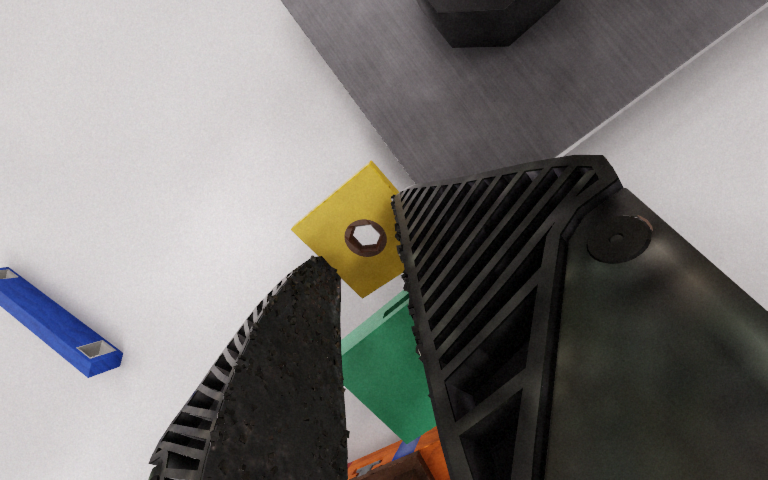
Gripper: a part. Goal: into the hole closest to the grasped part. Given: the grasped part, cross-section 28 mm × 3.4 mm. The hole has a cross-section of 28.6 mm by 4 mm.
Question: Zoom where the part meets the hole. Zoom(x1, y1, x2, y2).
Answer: zoom(280, 160, 500, 380)
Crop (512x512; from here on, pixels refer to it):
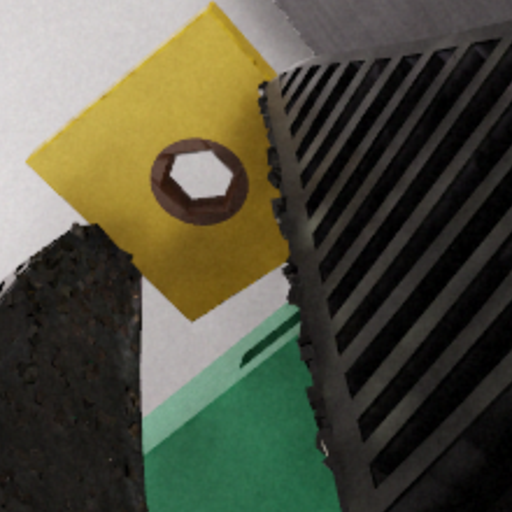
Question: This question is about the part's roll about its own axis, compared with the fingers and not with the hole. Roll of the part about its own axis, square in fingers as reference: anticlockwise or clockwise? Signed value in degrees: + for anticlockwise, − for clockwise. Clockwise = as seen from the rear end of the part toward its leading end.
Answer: -1
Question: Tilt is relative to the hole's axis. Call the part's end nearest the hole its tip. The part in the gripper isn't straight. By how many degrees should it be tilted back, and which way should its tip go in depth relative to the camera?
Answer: 10°, tip toward the camera
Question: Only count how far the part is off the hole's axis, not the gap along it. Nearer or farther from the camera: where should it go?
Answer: farther
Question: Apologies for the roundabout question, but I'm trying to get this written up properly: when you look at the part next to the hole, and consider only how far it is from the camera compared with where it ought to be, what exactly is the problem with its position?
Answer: It's too close to the camera
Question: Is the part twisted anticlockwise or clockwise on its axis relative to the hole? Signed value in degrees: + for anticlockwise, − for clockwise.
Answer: -6
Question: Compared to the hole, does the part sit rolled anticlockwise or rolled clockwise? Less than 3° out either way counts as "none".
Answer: clockwise
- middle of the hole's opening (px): (321, 298)
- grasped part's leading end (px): (280, 259)
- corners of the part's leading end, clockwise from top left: (195, 307), (377, 188), (378, 203), (191, 324)
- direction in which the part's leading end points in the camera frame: [0.65, 0.69, 0.31]
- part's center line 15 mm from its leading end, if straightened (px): (191, 167)
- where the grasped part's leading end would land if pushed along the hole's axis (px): (331, 311)
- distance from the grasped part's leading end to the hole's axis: 0.68 cm
